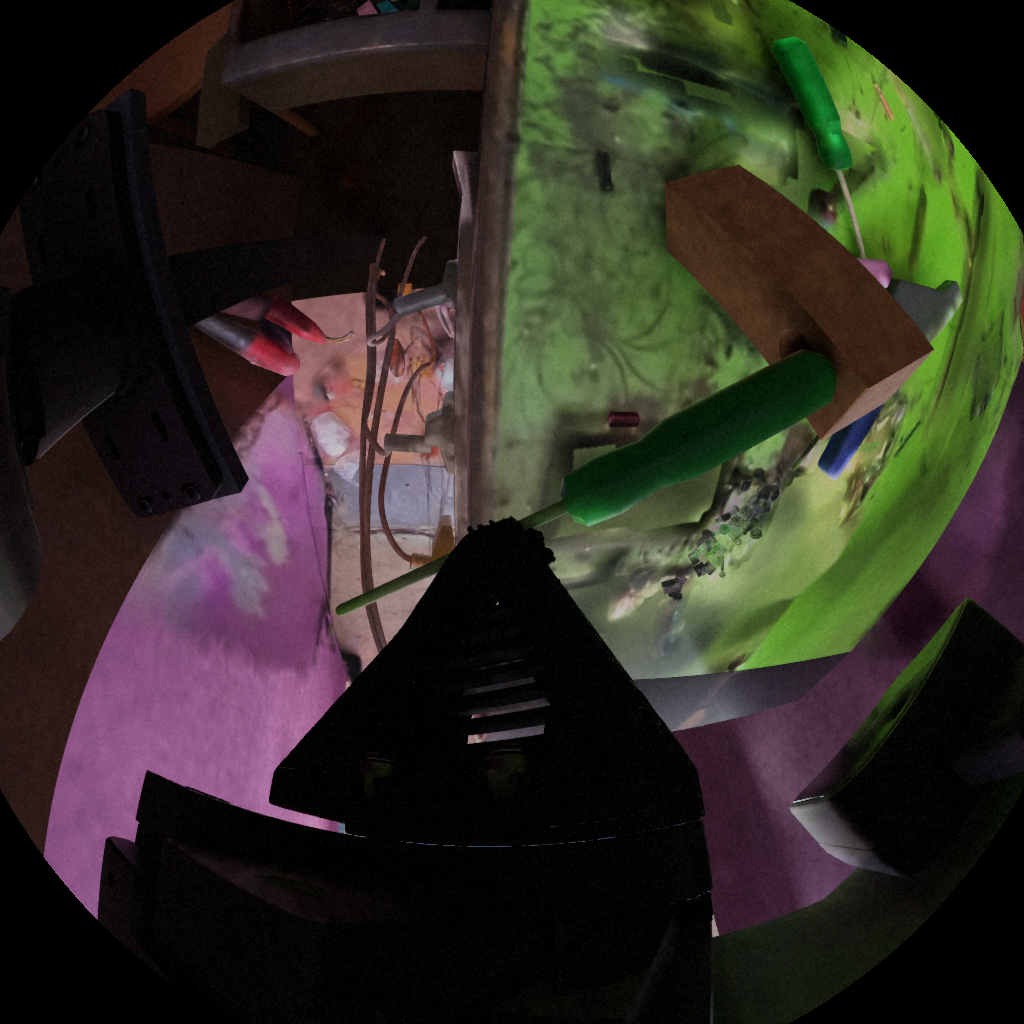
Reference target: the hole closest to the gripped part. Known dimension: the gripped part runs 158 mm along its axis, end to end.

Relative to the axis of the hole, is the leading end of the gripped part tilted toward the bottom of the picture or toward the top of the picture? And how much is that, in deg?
1° up

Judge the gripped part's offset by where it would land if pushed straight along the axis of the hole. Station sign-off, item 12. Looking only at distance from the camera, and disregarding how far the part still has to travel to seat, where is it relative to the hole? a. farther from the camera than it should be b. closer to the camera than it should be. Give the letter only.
b

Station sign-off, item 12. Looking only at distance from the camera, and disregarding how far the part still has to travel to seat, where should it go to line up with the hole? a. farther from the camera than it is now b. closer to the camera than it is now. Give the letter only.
a

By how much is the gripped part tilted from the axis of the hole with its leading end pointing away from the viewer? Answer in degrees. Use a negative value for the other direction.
-1

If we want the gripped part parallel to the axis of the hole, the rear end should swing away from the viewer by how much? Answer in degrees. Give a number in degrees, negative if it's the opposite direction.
-1

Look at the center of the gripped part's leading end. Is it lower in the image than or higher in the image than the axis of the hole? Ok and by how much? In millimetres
7.1 mm lower
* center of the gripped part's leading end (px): [825, 371]
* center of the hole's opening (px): [797, 357]
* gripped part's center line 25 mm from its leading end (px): [761, 404]
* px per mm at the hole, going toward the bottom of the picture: 3.3
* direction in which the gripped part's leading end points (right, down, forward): [0.87, -0.44, -0.20]
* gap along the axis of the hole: 0.5 mm
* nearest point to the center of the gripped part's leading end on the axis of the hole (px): [796, 357]
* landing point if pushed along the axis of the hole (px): [826, 370]
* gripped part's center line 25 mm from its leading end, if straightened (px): [762, 403]
